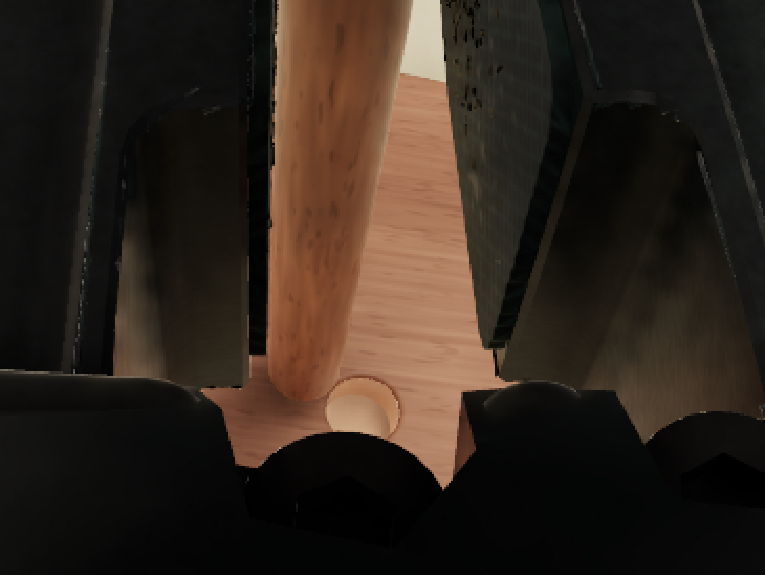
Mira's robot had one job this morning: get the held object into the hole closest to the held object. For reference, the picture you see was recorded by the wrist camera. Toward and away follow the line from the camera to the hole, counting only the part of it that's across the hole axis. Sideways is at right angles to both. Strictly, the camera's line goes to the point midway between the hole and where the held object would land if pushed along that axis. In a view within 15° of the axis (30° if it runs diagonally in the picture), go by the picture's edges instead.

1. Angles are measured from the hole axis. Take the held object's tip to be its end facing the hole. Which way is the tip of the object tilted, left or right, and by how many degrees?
Right, 3 degrees
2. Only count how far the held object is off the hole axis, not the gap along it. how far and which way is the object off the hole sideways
12 mm left
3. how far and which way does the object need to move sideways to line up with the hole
12 mm right
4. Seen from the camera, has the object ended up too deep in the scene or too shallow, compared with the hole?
Too deep
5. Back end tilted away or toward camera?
toward
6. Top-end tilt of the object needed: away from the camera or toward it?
The top end needs tilting 6° away from the camera.
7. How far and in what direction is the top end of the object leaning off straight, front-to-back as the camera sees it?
6° toward the camera
